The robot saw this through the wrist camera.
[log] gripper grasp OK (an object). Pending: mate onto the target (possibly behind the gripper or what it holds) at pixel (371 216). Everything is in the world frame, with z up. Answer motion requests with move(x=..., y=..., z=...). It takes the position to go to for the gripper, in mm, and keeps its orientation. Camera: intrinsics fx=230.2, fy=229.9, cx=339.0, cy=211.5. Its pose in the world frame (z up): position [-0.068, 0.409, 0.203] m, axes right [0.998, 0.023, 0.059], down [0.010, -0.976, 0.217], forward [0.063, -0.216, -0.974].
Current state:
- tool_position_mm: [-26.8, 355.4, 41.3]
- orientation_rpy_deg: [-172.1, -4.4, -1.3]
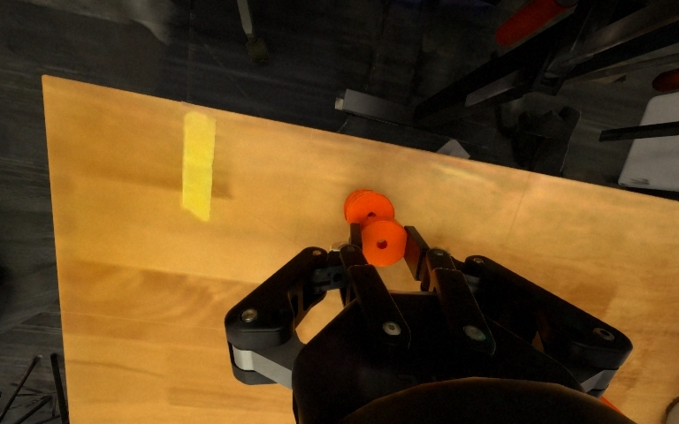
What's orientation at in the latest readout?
[-172.1, -4.4, -1.3]
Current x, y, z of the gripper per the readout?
[-26.8, 355.4, 41.3]
